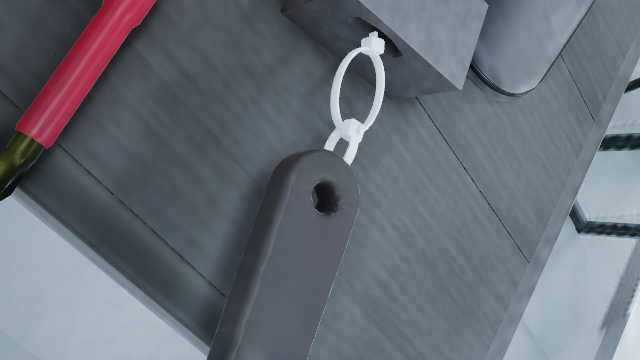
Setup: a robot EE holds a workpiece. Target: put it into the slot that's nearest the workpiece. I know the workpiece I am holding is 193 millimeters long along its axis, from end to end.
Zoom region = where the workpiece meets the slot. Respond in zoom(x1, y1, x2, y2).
zoom(190, 0, 480, 290)
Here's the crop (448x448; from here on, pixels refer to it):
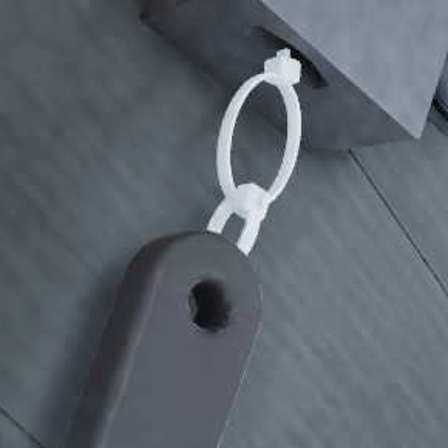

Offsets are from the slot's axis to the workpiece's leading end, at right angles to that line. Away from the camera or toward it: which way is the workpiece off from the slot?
toward

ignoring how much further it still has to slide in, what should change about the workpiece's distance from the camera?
make it farther

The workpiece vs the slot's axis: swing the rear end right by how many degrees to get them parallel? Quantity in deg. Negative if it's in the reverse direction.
-2

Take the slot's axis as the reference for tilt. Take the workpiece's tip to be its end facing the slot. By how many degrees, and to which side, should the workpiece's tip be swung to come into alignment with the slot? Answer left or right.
2 degrees, right

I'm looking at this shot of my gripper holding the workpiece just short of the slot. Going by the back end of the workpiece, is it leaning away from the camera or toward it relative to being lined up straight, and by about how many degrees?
Toward the camera, 2°
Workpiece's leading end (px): [288, 53]
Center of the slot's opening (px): [287, 58]
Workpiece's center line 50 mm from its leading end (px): [195, 332]
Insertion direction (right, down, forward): [0.34, -0.90, 0.27]
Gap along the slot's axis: 0.1 mm
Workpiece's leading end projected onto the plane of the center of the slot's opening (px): [288, 53]
